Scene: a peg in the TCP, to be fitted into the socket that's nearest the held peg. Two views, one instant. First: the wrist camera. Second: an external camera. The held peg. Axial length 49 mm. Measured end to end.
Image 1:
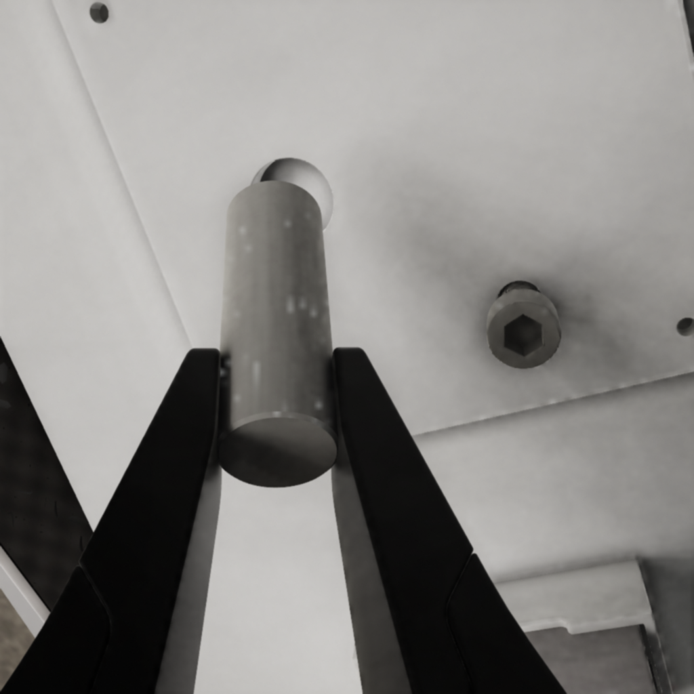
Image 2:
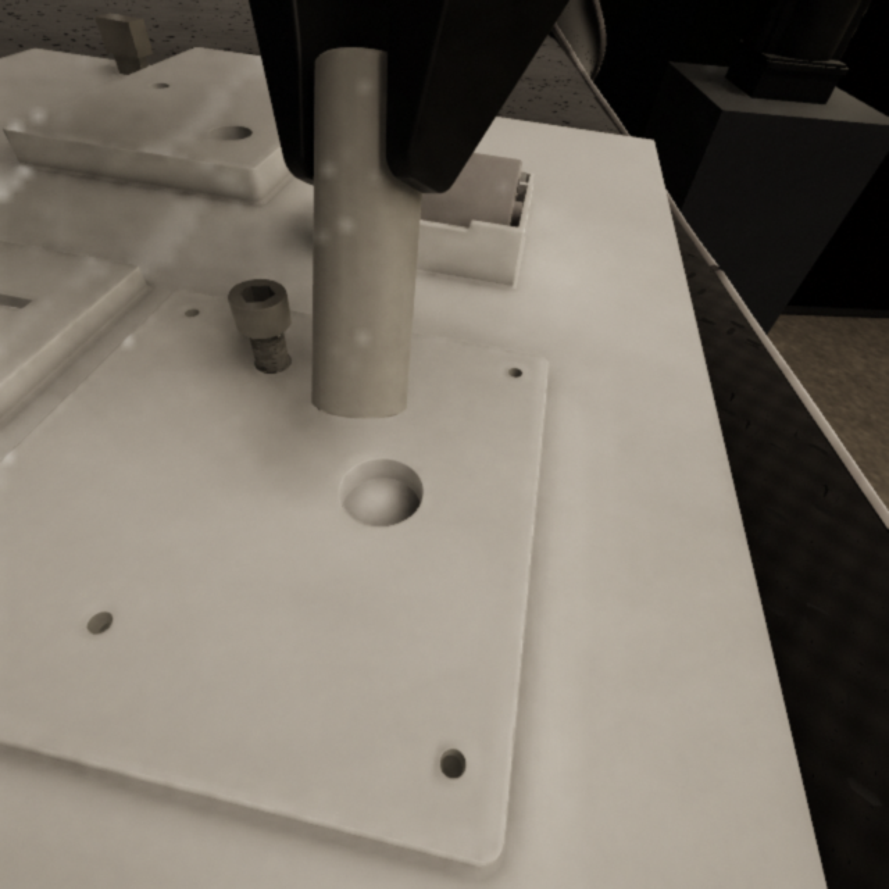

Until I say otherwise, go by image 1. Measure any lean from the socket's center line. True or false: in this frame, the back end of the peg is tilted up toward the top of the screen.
False

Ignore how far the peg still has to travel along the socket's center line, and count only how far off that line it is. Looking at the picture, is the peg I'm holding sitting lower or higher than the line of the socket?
higher

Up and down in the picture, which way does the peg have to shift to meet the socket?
Down

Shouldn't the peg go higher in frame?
No

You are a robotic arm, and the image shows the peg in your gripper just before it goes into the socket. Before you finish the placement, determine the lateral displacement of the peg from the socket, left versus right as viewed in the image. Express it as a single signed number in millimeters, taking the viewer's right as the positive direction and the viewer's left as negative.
+3 mm

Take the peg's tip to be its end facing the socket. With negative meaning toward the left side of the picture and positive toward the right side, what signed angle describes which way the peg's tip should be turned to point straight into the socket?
+13°

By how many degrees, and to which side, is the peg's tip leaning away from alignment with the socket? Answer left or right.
13 degrees, left

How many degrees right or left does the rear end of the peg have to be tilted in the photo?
13° left.
